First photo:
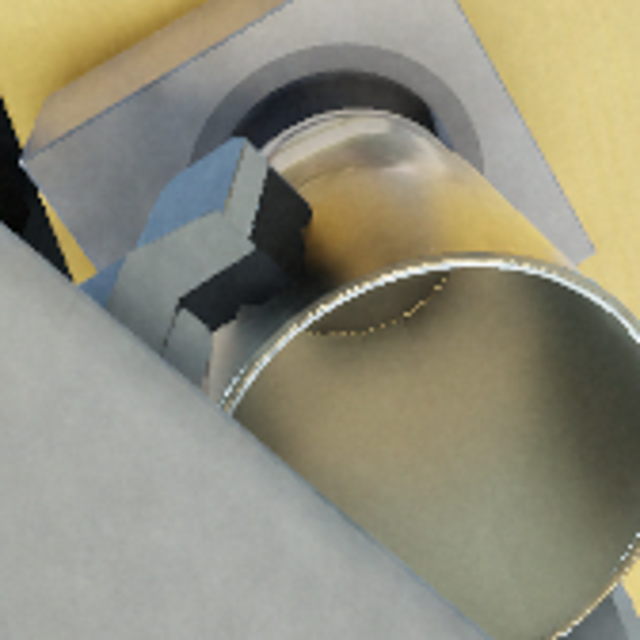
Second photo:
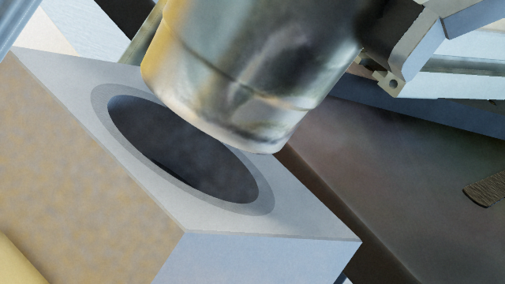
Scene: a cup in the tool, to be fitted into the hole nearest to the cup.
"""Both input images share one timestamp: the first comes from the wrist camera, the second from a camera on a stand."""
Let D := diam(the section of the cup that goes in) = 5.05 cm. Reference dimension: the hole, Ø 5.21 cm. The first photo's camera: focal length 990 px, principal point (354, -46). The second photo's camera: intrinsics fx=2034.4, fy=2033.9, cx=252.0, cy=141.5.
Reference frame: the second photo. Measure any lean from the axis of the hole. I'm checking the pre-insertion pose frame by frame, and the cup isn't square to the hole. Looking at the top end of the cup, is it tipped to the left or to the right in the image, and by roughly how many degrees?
To the left, about 2°
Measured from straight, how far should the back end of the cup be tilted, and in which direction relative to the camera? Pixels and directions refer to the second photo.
2°, toward the camera
